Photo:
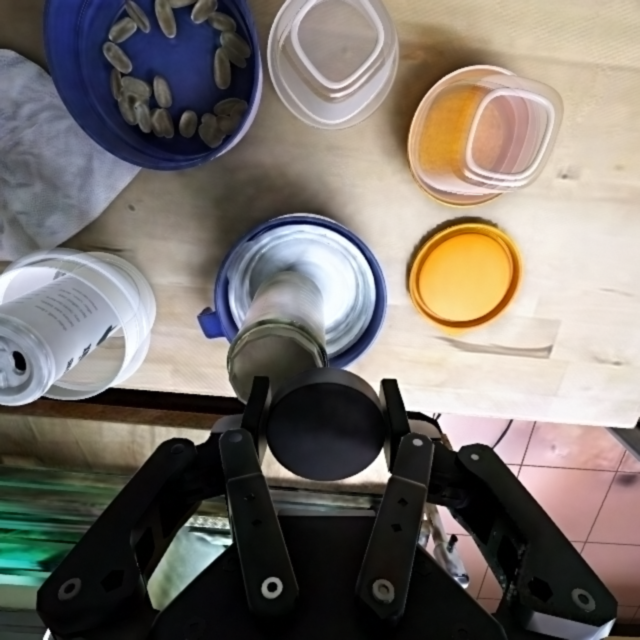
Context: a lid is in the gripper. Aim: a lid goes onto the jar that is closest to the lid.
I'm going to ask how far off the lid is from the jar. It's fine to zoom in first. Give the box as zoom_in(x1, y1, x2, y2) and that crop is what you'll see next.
zoom_in(210, 230, 560, 580)
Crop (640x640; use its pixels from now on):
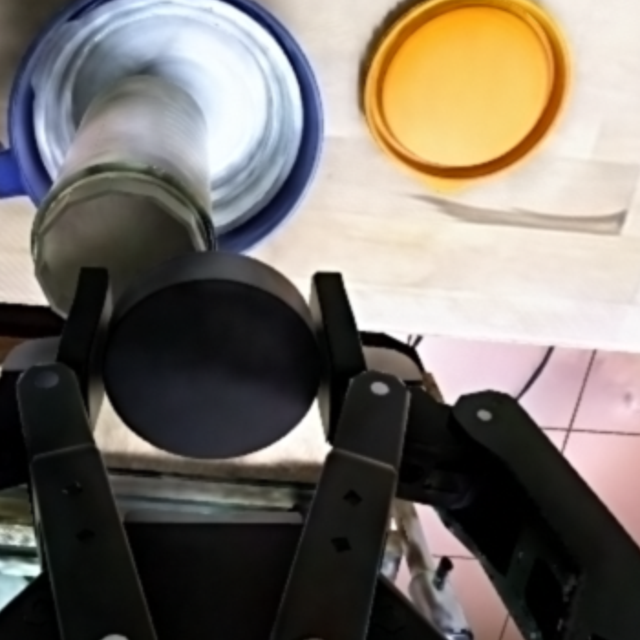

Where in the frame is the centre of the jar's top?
[120, 268]

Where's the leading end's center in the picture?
[211, 342]

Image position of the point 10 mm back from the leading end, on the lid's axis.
[211, 368]

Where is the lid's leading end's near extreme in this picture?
[220, 250]

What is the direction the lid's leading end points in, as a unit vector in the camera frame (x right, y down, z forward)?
[0.01, -0.37, 0.93]

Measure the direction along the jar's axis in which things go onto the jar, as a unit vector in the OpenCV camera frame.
[0.00, -0.37, 0.93]

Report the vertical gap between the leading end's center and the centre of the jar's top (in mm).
16.6 mm

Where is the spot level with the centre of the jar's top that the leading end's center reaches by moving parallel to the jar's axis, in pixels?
[210, 304]

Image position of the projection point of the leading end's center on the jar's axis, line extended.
[113, 303]

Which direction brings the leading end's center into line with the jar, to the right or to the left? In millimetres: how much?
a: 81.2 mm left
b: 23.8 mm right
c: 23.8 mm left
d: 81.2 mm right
c

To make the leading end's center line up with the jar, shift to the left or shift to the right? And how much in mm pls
Left, 23.8 mm

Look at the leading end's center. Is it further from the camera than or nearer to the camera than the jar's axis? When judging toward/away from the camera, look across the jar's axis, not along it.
Further

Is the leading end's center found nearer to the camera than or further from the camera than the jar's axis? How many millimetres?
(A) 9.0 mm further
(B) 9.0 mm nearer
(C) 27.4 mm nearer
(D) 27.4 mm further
A

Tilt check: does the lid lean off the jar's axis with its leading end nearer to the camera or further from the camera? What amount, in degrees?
0 degrees

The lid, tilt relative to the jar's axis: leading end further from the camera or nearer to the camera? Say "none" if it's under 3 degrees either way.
none

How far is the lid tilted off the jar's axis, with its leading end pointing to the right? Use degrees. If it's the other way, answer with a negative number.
1
